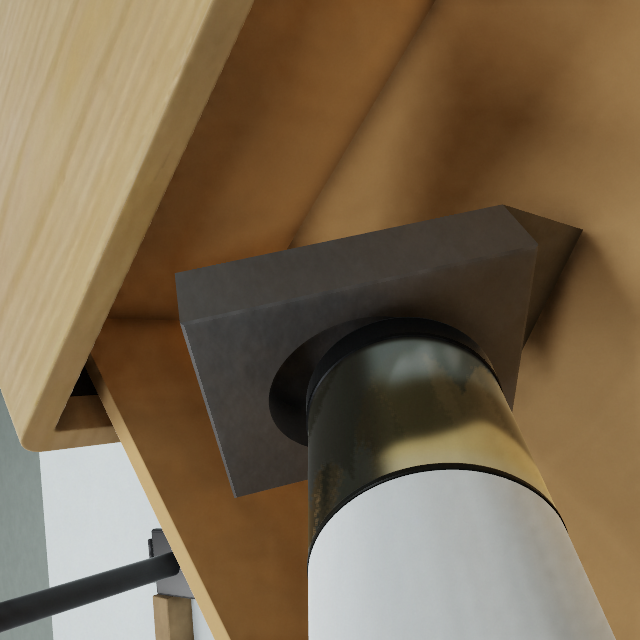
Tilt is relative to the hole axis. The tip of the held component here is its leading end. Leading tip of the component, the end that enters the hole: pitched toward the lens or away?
Away

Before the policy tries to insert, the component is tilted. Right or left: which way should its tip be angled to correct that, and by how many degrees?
Left, 7 degrees

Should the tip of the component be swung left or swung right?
It should be swung left.

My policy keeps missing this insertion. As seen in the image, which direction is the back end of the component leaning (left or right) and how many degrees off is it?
Left, 7 degrees

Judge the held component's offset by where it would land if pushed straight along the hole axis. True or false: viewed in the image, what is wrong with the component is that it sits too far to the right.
True
